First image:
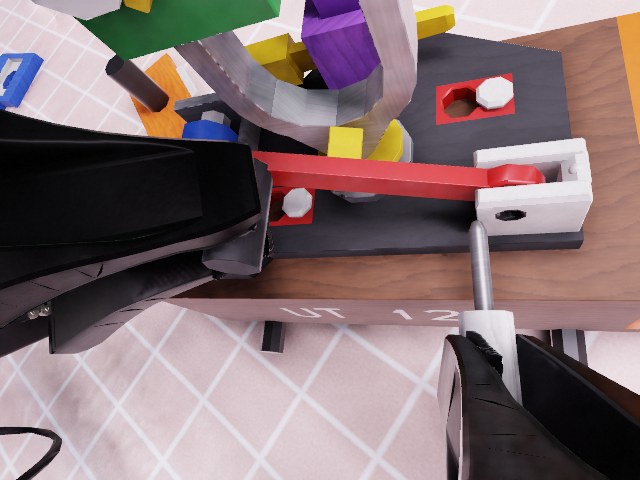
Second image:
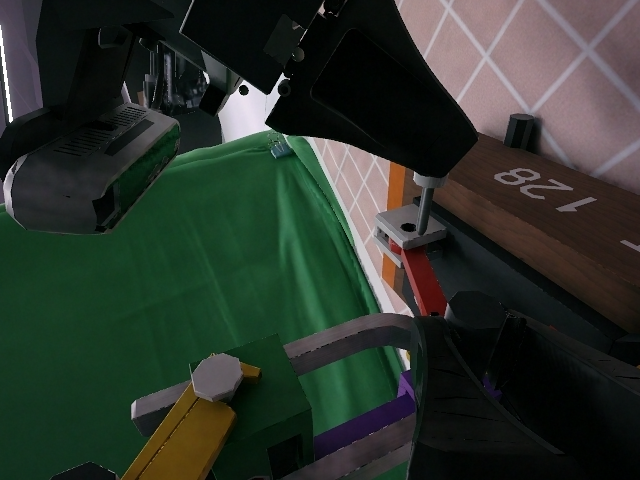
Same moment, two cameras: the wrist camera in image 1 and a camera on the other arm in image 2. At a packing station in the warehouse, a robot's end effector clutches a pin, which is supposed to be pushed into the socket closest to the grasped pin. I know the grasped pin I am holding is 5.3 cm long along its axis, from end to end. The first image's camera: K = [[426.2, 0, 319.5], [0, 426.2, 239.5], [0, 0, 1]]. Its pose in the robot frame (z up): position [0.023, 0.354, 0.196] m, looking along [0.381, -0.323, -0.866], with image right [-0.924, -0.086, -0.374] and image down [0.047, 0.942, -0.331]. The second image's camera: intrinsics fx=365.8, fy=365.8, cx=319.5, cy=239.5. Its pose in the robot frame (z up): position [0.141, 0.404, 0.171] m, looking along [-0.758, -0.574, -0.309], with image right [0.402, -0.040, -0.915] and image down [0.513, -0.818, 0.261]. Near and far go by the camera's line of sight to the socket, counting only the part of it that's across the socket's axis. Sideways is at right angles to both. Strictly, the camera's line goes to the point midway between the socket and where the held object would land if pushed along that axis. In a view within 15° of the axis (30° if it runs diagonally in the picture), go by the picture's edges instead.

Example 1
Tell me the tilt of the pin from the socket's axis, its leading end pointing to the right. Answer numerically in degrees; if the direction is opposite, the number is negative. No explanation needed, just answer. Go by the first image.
-2

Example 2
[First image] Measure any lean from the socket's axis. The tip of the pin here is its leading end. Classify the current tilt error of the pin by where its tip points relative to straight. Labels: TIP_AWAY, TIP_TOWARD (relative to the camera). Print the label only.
TIP_TOWARD

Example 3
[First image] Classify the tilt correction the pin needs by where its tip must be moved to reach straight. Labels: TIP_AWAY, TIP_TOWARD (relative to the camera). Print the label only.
TIP_AWAY
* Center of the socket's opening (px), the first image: (510, 215)
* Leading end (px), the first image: (476, 221)
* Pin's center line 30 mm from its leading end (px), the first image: (485, 327)
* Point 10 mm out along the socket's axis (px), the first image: (512, 248)
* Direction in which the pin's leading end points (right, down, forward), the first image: [0.02, -0.96, 0.27]
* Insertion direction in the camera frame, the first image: [0.09, -0.94, 0.32]
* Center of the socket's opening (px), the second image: (409, 227)
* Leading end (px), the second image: (420, 234)
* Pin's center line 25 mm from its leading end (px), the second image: (429, 185)
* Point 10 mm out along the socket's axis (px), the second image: (411, 210)
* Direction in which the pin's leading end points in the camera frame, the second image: [-0.02, 0.86, 0.51]
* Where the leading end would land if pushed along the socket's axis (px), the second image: (419, 237)
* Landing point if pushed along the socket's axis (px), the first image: (476, 217)

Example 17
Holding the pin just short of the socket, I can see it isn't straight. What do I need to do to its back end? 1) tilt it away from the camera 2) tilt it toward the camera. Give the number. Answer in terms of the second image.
2

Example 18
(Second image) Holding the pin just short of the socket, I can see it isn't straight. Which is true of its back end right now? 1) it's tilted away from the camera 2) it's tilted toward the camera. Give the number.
1

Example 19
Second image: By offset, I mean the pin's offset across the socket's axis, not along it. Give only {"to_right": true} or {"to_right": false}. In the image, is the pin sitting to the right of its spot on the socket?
{"to_right": true}

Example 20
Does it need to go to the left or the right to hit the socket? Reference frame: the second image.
left
